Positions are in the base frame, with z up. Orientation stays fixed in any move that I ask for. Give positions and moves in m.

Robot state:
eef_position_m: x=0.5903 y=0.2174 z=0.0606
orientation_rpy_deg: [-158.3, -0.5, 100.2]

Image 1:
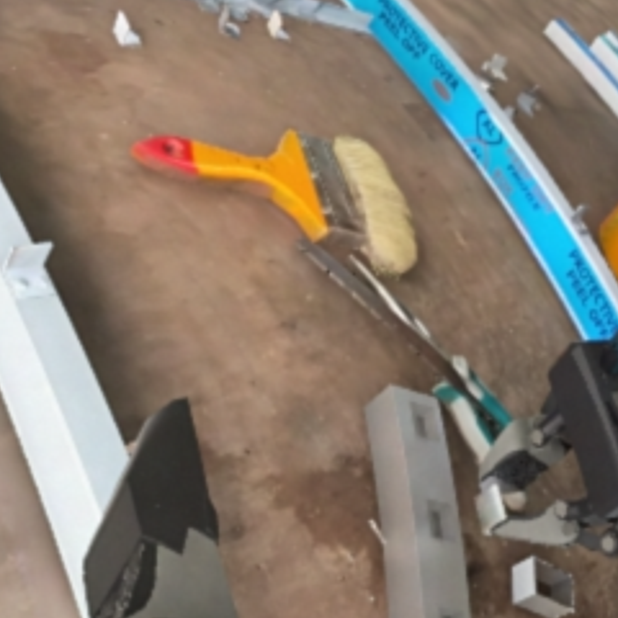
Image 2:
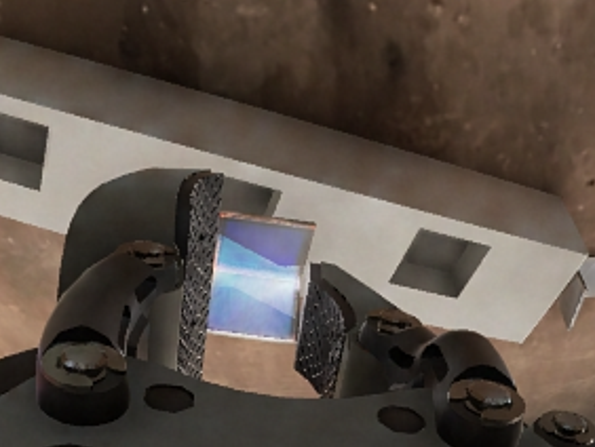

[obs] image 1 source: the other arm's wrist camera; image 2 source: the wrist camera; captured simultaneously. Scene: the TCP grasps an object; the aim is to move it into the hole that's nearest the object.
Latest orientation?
[-158.3, -0.5, 100.2]
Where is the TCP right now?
x=0.5903 y=0.2174 z=0.0606
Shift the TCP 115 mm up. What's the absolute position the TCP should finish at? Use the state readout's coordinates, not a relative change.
x=0.5903 y=0.2174 z=0.1756
